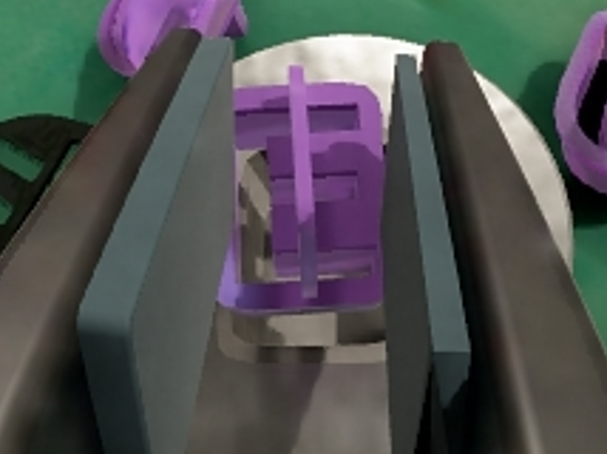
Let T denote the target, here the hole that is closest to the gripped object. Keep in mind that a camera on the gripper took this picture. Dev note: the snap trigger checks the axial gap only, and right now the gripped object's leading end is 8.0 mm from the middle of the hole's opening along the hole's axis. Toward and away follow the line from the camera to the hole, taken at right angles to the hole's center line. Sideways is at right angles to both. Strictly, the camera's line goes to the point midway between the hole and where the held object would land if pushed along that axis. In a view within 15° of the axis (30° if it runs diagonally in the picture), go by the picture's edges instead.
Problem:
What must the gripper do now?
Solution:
Swing the gripped object's top 10° left and 9° away from the camera, pivoting on its leading end. Turn it 6° clockwise, as seen from its top. Then slide it straight in.

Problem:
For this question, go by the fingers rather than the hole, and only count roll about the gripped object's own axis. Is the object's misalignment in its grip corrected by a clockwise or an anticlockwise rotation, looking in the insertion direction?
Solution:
Clockwise

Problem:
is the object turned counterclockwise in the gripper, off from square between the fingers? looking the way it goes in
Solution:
yes
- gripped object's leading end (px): [302, 222]
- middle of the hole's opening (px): [317, 239]
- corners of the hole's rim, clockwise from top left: [243, 149], [403, 138], [403, 343], [226, 345]
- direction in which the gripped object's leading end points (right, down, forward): [-0.05, 0.39, 0.92]
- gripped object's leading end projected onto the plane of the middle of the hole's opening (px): [315, 244]
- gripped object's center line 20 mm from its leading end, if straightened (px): [257, 150]
